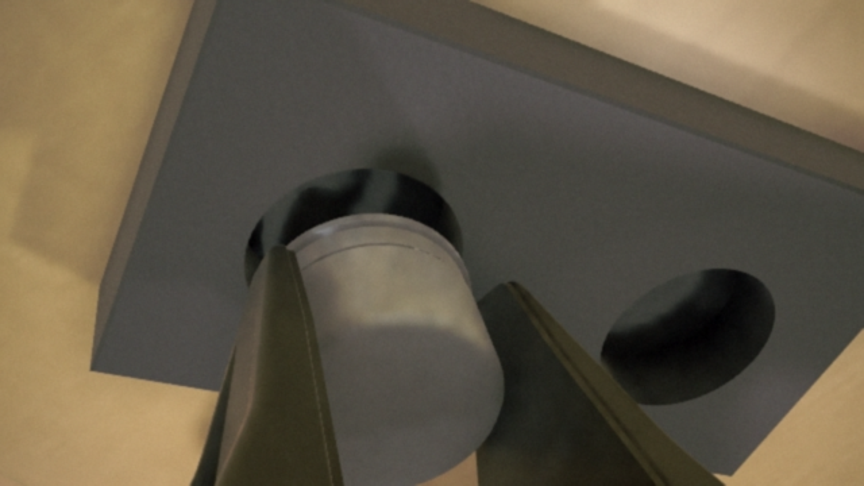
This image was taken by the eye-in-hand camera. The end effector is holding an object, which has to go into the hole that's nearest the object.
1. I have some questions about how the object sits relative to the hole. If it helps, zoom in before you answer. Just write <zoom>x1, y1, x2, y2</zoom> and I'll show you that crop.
<zoom>130, 36, 580, 486</zoom>
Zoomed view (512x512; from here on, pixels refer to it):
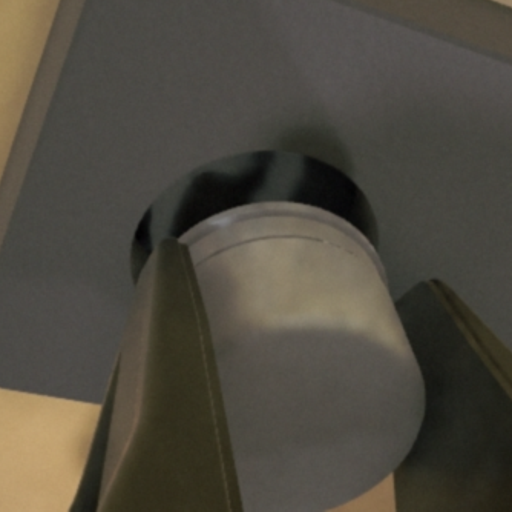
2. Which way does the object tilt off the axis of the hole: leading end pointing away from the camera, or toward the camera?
away
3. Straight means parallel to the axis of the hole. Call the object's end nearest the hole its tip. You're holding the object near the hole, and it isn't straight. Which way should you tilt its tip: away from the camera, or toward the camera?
toward
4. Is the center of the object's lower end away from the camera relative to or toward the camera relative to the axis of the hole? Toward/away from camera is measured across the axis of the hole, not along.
away
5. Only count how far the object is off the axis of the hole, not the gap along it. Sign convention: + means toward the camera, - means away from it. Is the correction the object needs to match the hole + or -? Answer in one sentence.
The correction is +.
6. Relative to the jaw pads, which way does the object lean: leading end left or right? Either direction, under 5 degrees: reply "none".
none
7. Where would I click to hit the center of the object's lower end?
(266, 305)
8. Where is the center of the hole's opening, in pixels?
(257, 256)
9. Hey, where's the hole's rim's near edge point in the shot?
(233, 154)
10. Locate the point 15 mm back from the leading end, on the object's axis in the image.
(283, 380)
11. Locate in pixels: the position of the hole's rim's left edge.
(133, 285)
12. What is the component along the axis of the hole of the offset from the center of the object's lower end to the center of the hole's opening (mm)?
6.1
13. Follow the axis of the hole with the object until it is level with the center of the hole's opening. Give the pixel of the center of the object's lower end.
(260, 276)
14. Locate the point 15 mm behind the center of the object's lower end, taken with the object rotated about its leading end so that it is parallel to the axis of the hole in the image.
(285, 386)
